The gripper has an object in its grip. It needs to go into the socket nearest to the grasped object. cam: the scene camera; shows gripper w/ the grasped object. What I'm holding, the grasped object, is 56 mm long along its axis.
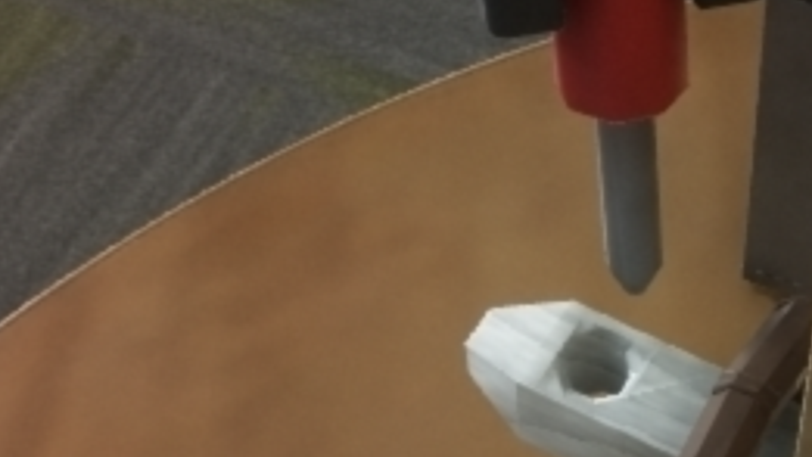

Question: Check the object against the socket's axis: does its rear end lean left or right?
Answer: left
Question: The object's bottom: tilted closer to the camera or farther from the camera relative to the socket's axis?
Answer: closer
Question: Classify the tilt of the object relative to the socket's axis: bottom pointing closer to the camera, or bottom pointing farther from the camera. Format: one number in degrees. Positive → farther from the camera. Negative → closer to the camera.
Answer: -16.4
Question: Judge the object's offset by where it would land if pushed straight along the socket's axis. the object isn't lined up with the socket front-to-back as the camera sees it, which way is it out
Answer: back, away from the camera
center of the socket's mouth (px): (598, 365)
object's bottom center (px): (636, 289)
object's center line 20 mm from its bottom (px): (626, 144)
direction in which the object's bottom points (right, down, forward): [0.00, 0.74, 0.68]
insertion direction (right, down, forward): [-0.07, 0.52, 0.85]
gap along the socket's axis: 0.18 cm
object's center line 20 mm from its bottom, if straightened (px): (636, 181)
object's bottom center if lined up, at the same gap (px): (598, 357)
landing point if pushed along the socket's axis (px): (636, 298)
